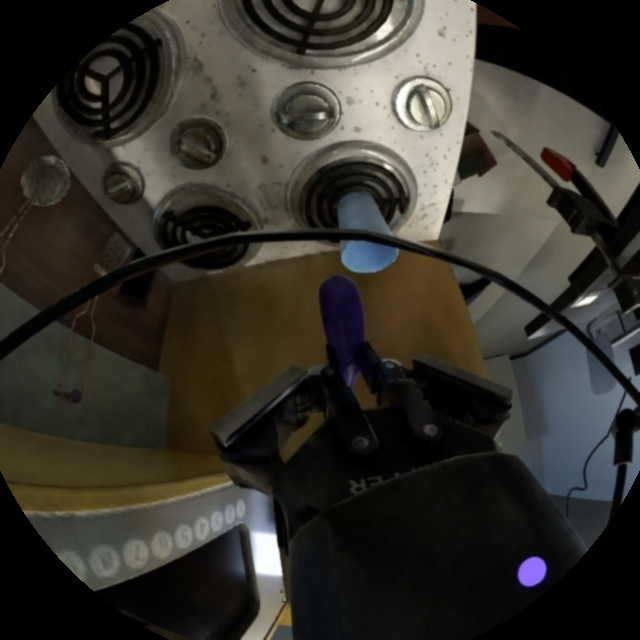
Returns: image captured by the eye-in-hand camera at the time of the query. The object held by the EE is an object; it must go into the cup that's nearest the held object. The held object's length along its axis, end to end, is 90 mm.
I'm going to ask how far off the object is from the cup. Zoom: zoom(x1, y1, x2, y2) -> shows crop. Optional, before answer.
zoom(230, 210, 450, 430)
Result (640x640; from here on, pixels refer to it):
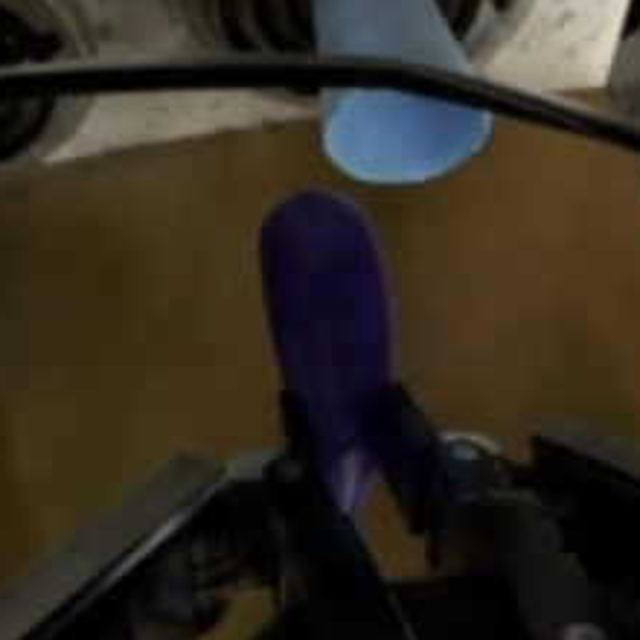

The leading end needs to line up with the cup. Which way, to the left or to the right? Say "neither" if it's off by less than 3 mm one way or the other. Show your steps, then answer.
Leading end at [306, 193], cup at [407, 132]
Gap along the axis ≈ 19.0 mm
Pushed straight in, it lands at [299, 139]
Its miss has a component of 107.9 px to the left
Scale that way ≈ 3.56 px/mm
Offset = 107.9 / 3.56 = 30.3 mm
Final answer: right

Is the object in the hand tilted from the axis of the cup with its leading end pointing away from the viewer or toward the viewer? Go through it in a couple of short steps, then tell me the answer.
If it were straight, the object would be seen about 54° from end-on
It's seen about 67° from end-on
Its rear end leans 67 - 54 = 13° away from the viewer, so its leading end points toward the viewer
Final answer: toward

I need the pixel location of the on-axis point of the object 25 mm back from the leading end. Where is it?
[321, 283]

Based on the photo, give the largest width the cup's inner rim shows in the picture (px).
163

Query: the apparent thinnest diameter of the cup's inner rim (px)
103

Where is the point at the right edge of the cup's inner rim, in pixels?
[487, 118]

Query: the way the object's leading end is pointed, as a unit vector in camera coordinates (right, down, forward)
[-0.13, -0.97, 0.22]

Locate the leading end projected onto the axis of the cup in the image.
[421, 184]

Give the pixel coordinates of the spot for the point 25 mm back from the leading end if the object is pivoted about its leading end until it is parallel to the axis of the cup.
[317, 274]
